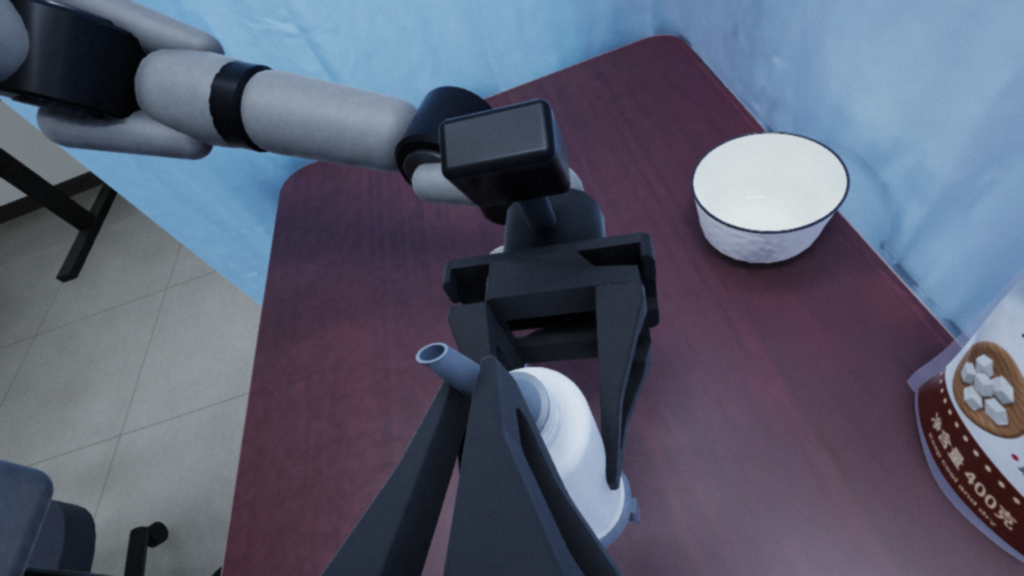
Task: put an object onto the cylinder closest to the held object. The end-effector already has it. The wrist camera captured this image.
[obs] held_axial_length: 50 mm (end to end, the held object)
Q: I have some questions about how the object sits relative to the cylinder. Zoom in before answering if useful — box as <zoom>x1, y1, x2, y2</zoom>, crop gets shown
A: <zoom>340, 260, 640, 560</zoom>
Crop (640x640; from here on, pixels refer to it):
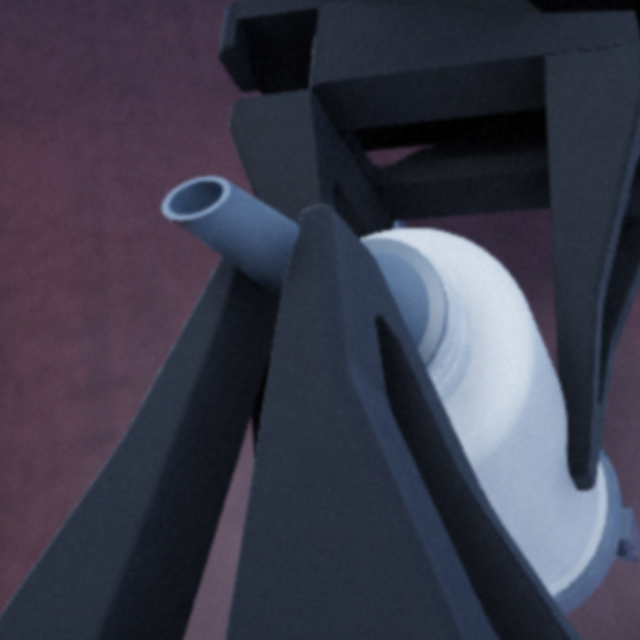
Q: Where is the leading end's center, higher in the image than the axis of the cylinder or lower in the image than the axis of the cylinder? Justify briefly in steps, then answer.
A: Leading end at [372, 316], cylinder at [372, 313]
Gap along the axis ≈ 6.7 mm
Pushed straight on, it lands at [384, 333]
Its miss has a component of 20.8 px down in the image
Scale that way ≈ 6.51 px/mm
Offset = 20.8 / 6.51 = 3.2 mm
=> Lower
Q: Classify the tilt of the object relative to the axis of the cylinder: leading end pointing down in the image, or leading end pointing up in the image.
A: Up
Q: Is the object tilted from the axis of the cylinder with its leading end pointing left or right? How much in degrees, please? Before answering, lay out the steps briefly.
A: Leading end at [372, 316]
30 mm back along its center line: [272, 249]
If it were straight, that would be at [306, 223]
The difference has a component of 33.7 px left
At about 8.05 px/mm, that's 33.7 / 8.05 = 4.2 mm
Its rear end leans asin(4.2 / 30) = 8° that way, so its leading end points right
=> 8 degrees right
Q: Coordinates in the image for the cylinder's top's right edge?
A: [455, 305]
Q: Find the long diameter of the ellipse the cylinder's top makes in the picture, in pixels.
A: 170
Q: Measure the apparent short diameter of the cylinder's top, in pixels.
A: 152
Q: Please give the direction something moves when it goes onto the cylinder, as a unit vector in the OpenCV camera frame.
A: [0.27, 0.56, 0.78]
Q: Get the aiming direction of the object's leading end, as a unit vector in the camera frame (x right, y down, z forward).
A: [0.40, 0.46, 0.79]
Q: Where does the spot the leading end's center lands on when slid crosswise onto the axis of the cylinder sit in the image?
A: [360, 296]
